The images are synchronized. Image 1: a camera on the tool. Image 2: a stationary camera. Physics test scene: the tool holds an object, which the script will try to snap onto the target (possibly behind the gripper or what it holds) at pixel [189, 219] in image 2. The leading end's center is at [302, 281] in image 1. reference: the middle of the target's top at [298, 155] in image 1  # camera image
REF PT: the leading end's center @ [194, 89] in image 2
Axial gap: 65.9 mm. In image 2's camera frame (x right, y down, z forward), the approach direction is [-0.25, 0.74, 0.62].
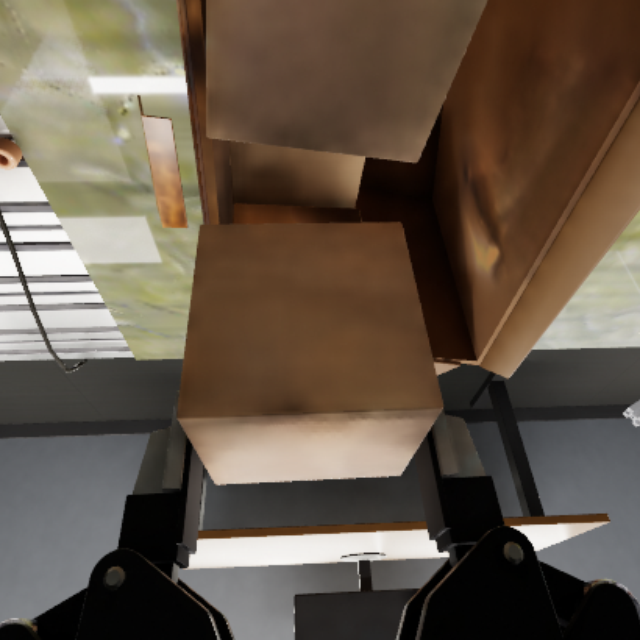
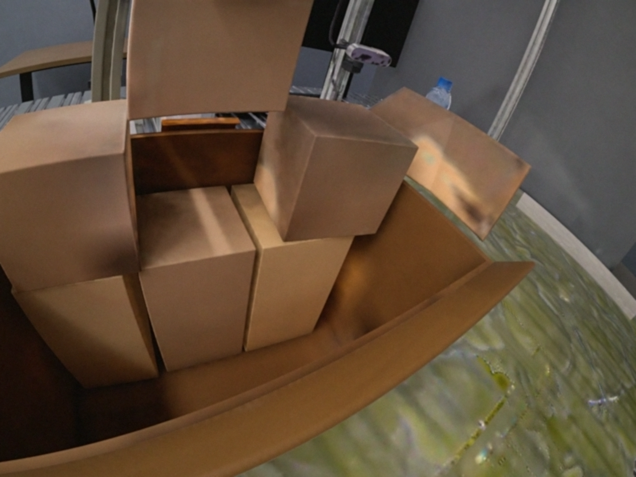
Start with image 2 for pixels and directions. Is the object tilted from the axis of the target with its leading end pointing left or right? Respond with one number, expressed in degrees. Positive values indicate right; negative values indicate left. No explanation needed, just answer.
+0.7

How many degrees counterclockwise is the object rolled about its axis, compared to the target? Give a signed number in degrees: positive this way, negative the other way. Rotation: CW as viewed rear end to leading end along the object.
+3.1

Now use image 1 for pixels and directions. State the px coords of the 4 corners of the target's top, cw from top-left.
[223, 86], [379, 97], [355, 207], [232, 202]

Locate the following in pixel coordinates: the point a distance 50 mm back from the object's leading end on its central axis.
[308, 428]

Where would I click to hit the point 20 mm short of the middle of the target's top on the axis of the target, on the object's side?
[299, 187]

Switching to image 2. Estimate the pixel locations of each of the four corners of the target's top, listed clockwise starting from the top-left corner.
[134, 194], [225, 184], [257, 249], [141, 269]

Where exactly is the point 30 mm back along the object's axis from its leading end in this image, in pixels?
[204, 15]

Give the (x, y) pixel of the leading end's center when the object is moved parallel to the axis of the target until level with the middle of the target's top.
[188, 219]

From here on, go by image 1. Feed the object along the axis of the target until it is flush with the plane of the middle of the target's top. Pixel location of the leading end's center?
[298, 155]
